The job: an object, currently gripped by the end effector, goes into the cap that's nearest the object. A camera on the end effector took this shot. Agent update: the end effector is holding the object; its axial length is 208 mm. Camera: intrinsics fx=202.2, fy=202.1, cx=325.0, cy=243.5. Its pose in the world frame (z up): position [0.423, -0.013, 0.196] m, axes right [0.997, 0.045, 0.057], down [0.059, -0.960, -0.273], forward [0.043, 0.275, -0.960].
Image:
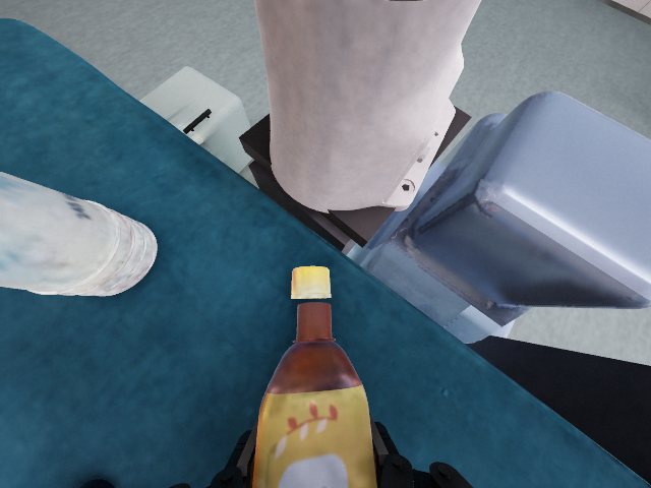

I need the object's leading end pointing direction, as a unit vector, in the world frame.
[-0.08, 0.98, -0.19]
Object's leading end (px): [314, 305]
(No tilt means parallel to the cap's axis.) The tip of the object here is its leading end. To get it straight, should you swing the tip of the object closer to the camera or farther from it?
closer
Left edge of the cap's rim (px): [294, 298]
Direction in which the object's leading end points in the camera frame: [-0.04, -0.89, 0.45]
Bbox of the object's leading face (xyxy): [297, 301, 330, 308]
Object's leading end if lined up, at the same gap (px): [311, 305]
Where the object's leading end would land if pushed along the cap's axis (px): [314, 298]
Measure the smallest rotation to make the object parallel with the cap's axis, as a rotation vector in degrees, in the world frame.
[11, 1, 0]
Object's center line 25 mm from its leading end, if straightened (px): [314, 341]
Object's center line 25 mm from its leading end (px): [314, 341]
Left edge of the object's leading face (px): [297, 305]
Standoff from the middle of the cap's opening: 5 mm
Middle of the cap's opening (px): [311, 298]
